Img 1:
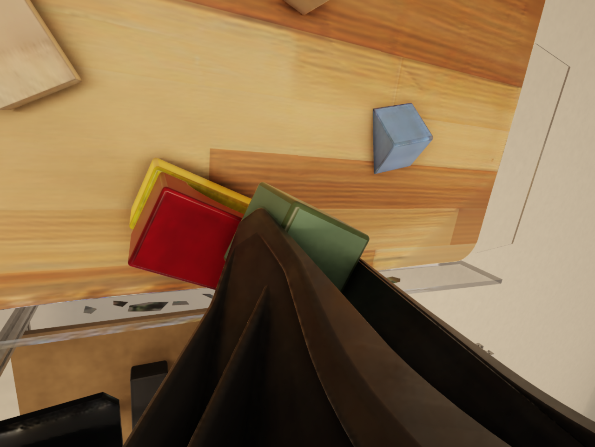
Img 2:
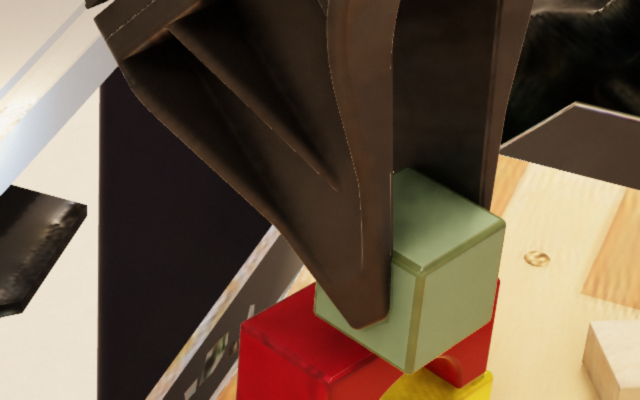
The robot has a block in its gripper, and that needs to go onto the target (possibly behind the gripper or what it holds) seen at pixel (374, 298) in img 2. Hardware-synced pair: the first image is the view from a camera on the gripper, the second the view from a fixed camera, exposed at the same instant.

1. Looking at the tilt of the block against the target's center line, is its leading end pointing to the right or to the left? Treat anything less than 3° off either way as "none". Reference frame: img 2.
none
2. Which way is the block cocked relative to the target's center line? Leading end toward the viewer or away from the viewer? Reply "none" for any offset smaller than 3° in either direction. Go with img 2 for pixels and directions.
none
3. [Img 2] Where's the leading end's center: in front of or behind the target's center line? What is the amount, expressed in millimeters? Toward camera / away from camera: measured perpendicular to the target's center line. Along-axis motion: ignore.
In front, 16.6 mm
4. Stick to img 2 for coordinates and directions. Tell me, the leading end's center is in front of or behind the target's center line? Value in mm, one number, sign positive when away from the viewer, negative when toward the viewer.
-16.6
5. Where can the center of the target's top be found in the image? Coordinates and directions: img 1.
[229, 256]
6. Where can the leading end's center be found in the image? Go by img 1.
[275, 233]
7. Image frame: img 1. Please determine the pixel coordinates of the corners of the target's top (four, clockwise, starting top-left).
[164, 185], [311, 247], [279, 309], [126, 266]
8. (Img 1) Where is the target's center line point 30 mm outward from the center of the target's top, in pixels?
[253, 296]
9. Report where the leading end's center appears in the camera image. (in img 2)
[402, 319]
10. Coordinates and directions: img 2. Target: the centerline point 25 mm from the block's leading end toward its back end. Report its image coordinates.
[413, 229]
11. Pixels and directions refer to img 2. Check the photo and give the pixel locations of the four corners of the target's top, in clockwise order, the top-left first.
[237, 321], [412, 224], [503, 277], [330, 383]
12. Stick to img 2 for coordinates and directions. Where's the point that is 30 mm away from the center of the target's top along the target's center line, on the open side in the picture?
[386, 192]
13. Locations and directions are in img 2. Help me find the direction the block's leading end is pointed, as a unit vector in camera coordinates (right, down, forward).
[-0.07, 0.82, 0.57]
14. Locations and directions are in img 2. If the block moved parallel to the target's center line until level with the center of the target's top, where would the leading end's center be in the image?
[398, 345]
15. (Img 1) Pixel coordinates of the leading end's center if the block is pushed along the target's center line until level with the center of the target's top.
[268, 227]
